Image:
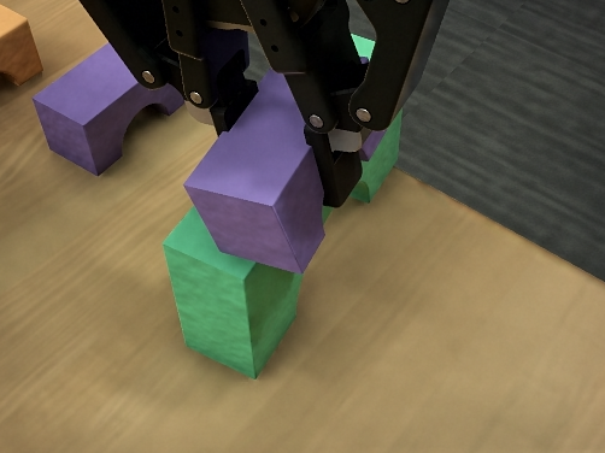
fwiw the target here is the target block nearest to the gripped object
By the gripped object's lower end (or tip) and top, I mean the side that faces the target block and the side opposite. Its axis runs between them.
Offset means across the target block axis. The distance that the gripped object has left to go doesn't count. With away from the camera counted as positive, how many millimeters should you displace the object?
38.6 mm
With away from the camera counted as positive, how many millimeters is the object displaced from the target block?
-38.6 mm
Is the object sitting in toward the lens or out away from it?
in
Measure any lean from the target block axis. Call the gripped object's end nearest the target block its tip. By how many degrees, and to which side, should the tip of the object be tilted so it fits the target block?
14° to the left
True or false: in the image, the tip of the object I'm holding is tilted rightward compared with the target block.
True
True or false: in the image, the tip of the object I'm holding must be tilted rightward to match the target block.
False
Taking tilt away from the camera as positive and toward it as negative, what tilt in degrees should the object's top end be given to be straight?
-2°
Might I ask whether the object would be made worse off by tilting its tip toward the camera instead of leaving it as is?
Yes
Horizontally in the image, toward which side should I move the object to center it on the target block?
The left.
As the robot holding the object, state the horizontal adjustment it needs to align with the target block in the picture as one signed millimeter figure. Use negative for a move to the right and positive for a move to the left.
+2.6 mm
